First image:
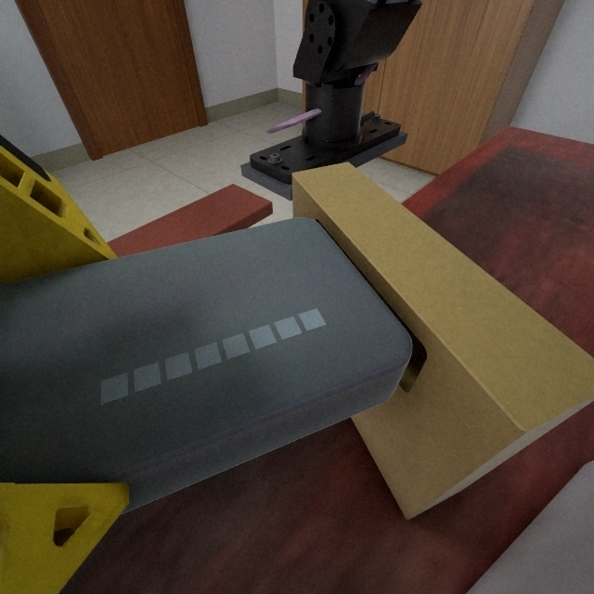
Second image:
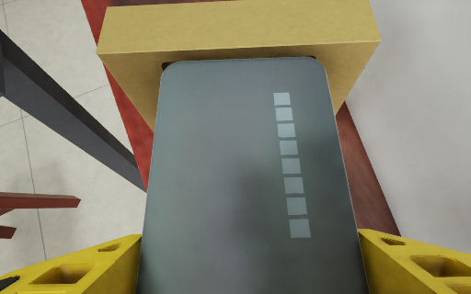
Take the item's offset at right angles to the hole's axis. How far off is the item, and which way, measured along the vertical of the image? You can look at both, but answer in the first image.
1.5 mm toward the top
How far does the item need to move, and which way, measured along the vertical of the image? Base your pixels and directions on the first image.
1.5 mm toward the bottom
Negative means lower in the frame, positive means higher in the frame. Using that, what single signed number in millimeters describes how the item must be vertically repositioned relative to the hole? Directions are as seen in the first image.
-1.5 mm
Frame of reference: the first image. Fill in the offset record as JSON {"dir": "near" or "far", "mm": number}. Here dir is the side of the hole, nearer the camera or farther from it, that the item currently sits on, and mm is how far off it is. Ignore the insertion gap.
{"dir": "near", "mm": 4.8}
